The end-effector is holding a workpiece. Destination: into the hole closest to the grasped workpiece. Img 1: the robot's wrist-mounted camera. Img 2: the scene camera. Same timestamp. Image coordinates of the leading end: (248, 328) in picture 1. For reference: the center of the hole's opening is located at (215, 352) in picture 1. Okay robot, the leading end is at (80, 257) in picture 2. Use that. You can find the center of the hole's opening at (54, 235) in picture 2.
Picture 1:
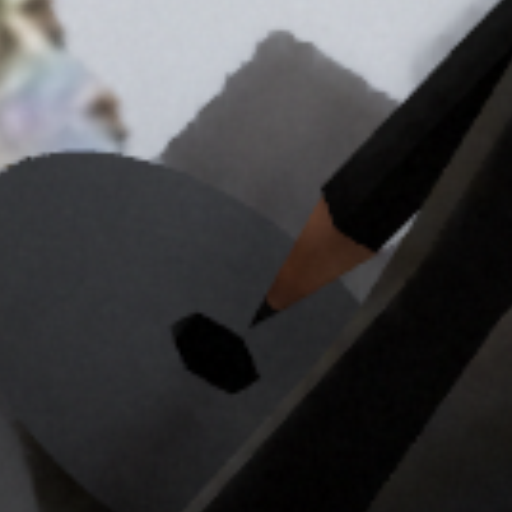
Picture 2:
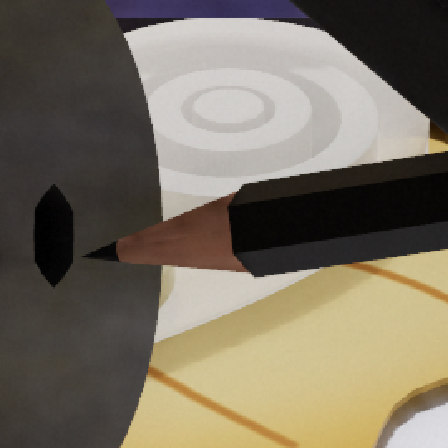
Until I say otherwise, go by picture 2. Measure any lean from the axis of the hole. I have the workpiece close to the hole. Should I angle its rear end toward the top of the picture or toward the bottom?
Bottom

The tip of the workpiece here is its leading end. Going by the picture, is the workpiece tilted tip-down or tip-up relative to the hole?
tip-down

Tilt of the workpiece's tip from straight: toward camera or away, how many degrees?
Away, 4°

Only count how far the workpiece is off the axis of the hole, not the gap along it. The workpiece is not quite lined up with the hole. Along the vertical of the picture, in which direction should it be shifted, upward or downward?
Upward

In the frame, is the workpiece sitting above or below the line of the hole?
Below
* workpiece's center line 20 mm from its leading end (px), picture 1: (391, 182)
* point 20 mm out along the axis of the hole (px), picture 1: (361, 185)
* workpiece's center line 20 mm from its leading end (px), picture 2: (291, 224)
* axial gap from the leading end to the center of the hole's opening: 3 mm
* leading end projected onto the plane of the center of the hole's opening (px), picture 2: (51, 257)
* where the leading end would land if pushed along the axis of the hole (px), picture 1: (229, 350)
